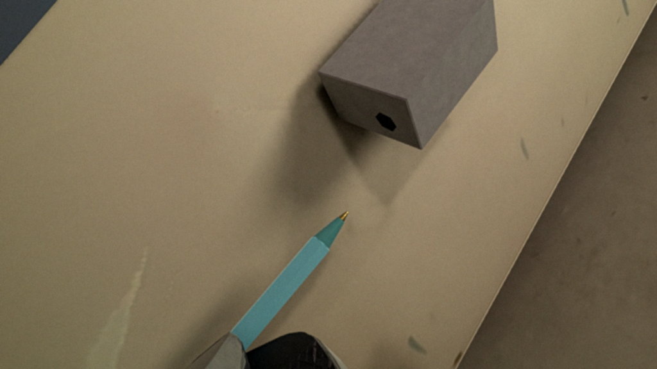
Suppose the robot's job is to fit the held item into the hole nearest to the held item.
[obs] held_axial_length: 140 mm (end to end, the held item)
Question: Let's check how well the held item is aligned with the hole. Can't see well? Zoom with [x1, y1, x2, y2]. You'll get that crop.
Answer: [240, 40, 470, 270]
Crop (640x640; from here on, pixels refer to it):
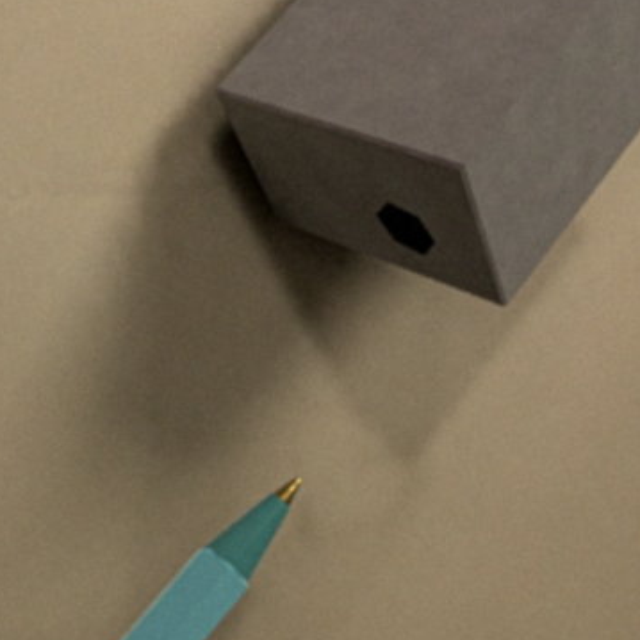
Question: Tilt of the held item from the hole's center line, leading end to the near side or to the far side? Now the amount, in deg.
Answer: 3° to the near side
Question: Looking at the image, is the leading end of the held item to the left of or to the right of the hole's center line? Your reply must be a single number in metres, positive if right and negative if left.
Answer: 0.0087
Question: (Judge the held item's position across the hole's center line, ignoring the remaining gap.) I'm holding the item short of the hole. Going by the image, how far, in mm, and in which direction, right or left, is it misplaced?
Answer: 8.7 mm, right
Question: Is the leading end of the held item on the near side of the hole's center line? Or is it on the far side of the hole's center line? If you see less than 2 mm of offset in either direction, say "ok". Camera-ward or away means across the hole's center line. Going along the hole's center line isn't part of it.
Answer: far side
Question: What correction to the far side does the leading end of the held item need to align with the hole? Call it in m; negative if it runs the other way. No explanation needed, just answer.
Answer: -0.0043
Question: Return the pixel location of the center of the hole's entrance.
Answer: [406, 229]
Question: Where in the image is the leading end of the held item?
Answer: [298, 479]
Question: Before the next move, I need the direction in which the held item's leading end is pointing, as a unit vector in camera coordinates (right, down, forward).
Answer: [0.64, -0.73, 0.23]
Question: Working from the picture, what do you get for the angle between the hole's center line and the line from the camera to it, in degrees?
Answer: 64
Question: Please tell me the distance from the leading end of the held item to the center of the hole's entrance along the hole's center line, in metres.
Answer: 0.0324
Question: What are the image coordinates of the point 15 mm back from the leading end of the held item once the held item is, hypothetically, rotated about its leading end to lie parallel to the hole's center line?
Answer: [221, 577]
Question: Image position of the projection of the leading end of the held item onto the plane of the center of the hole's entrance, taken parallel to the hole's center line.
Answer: [451, 284]
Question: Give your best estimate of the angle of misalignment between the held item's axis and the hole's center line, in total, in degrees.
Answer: 4
